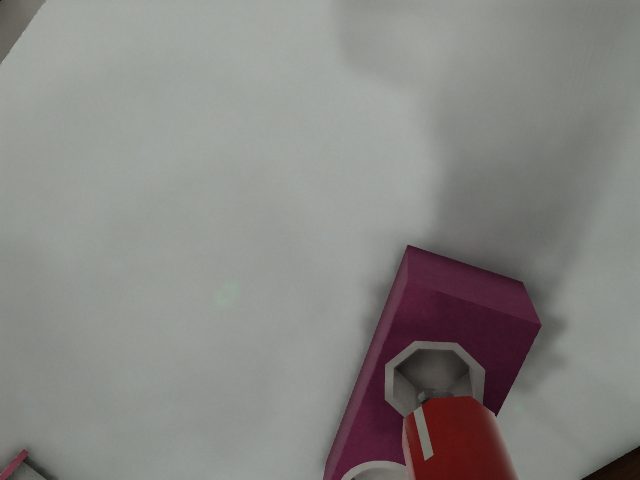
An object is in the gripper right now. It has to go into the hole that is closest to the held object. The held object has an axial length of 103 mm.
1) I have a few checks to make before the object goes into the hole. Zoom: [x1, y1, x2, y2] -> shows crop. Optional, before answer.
[270, 230, 520, 480]
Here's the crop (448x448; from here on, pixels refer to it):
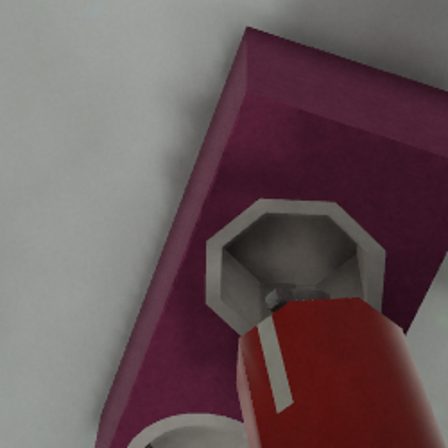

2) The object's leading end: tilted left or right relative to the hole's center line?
left

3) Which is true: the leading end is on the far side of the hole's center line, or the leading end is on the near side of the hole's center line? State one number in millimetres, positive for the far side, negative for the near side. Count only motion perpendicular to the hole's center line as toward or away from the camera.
-5

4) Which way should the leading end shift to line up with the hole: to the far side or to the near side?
far side

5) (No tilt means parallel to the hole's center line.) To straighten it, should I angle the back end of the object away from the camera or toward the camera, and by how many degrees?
Toward the camera, 14 degrees

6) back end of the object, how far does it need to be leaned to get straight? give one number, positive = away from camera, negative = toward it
-14°
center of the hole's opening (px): (293, 277)
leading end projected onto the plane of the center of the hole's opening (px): (298, 258)
